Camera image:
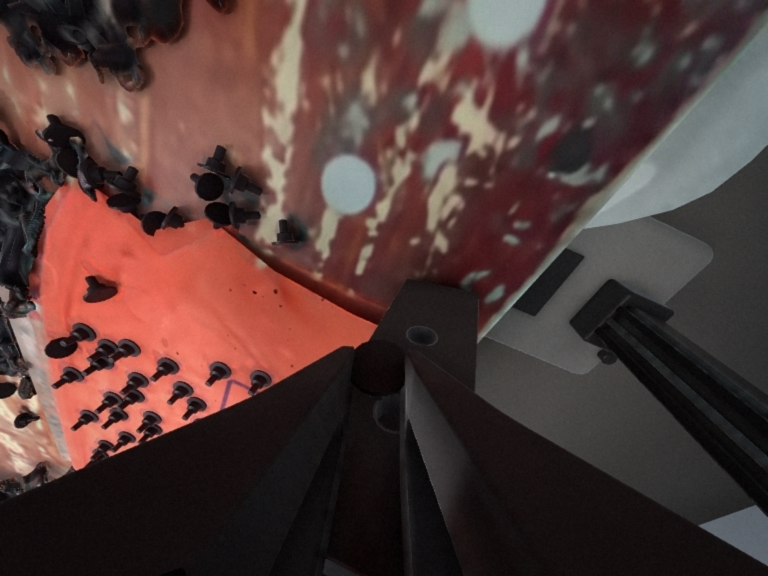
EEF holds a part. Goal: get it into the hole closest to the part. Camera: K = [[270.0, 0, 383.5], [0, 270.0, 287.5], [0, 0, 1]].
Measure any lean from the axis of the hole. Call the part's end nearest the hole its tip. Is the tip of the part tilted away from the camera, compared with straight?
Yes
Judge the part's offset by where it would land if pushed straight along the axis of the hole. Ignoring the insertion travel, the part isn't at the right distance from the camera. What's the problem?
It's too close to the camera.
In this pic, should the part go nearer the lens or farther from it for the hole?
Farther
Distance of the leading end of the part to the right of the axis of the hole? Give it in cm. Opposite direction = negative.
-0.56
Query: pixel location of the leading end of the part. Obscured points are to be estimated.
(376, 393)
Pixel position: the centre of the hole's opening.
(395, 412)
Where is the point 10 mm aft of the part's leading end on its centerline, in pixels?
(378, 371)
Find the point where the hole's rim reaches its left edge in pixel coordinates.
(375, 409)
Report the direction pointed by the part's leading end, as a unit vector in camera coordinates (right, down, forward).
[-0.07, 0.77, 0.64]
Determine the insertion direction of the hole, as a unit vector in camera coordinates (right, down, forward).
[-0.07, 0.88, 0.47]
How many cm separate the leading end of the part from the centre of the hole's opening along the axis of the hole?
0.83 cm
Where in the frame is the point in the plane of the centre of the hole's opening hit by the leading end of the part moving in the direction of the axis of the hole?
(374, 415)
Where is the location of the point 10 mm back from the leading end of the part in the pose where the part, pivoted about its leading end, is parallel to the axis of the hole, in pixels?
(378, 364)
